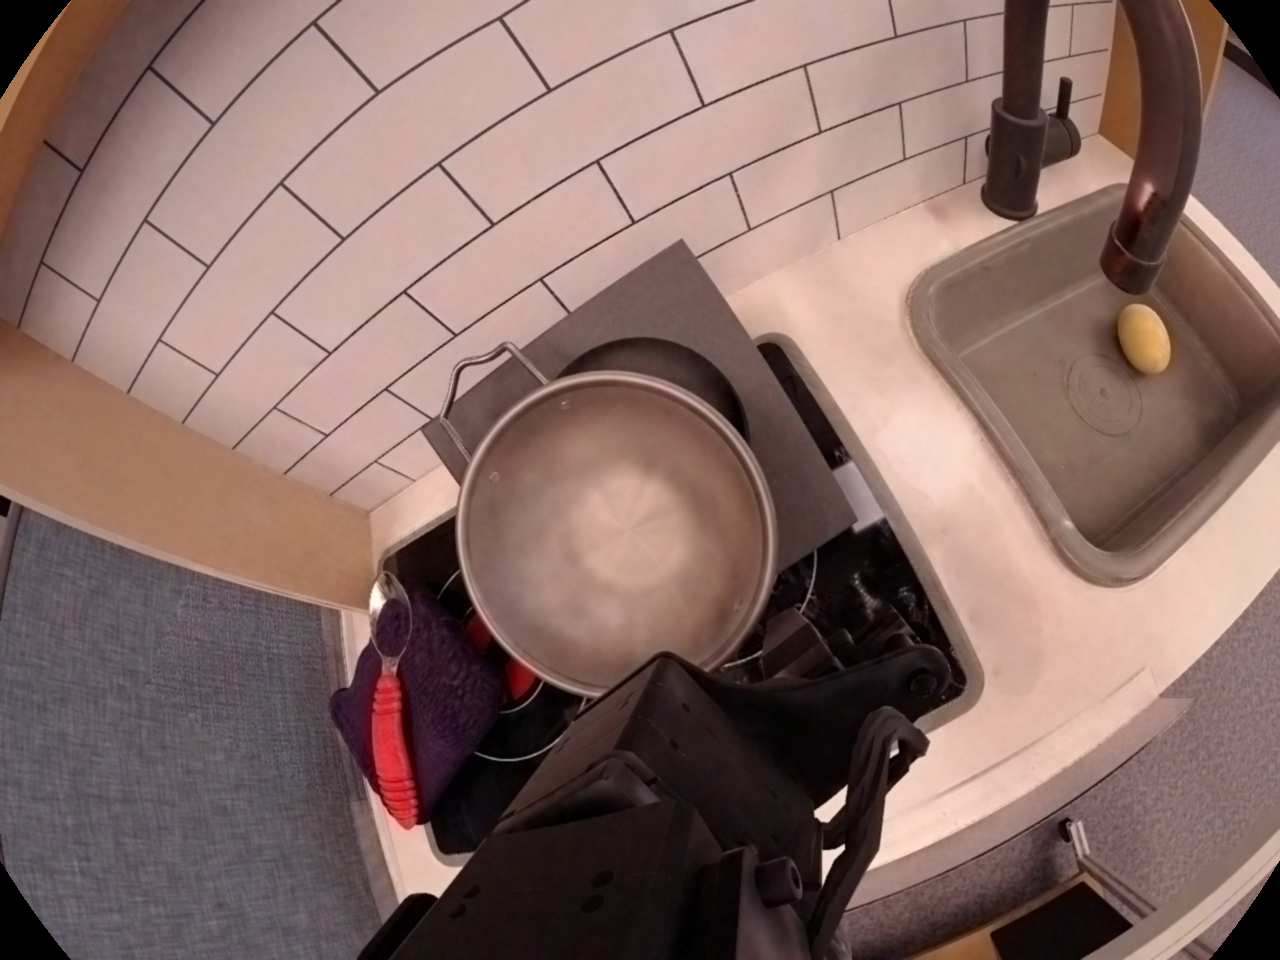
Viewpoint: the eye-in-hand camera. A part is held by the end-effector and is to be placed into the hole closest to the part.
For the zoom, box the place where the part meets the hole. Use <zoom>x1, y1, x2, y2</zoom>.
<zoom>440, 150, 1020, 730</zoom>
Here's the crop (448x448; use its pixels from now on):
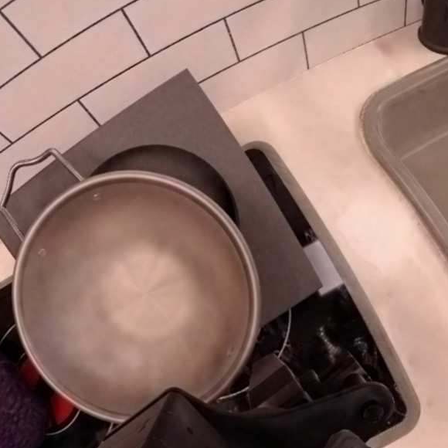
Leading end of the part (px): (145, 293)
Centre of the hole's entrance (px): (155, 230)
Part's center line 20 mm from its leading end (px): (132, 300)
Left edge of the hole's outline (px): (71, 230)
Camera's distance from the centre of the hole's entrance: 17.9 cm
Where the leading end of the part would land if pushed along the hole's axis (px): (146, 285)
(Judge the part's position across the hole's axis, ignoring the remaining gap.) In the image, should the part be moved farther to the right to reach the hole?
Yes
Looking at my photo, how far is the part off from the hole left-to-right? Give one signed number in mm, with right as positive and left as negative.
-4.1 mm
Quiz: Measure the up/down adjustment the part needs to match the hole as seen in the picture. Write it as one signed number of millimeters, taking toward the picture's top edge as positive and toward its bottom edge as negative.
+26.4 mm
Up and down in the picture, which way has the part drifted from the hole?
Down
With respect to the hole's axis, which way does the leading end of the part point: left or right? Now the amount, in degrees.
11 degrees right
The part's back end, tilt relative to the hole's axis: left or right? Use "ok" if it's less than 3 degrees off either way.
Left
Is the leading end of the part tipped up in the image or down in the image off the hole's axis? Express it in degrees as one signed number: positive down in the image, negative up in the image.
10
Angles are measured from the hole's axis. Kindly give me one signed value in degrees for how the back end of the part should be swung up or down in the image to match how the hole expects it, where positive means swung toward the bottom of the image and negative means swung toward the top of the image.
+10°
